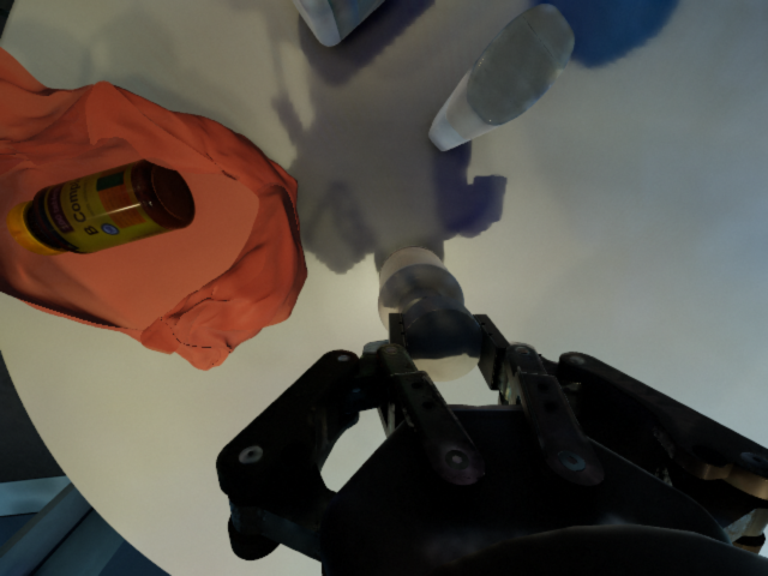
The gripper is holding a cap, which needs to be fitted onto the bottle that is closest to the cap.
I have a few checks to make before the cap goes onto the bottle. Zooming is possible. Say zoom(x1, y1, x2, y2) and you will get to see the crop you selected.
zoom(380, 240, 510, 370)
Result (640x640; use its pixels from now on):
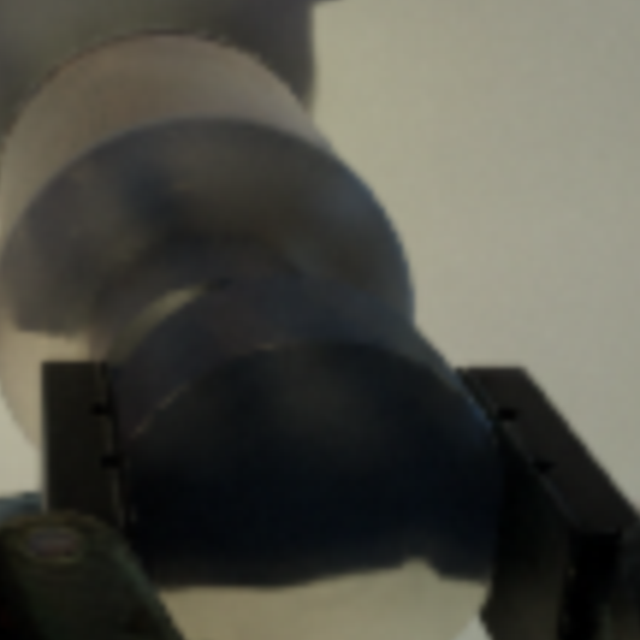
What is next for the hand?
Move the cap 4.3 mm left. Then slide it straight on.
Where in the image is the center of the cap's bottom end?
(278,441)
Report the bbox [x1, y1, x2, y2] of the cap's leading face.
[100, 274, 457, 597]
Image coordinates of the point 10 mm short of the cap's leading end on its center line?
(293,485)
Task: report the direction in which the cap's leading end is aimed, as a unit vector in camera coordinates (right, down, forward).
[0.00, -0.33, 0.95]
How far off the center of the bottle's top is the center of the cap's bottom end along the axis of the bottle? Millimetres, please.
16.2 mm
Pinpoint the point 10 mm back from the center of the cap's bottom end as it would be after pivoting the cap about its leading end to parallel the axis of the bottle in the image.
(294,484)
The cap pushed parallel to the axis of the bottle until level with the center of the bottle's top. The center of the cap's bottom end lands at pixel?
(256,382)
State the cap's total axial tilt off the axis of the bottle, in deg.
1.1 deg
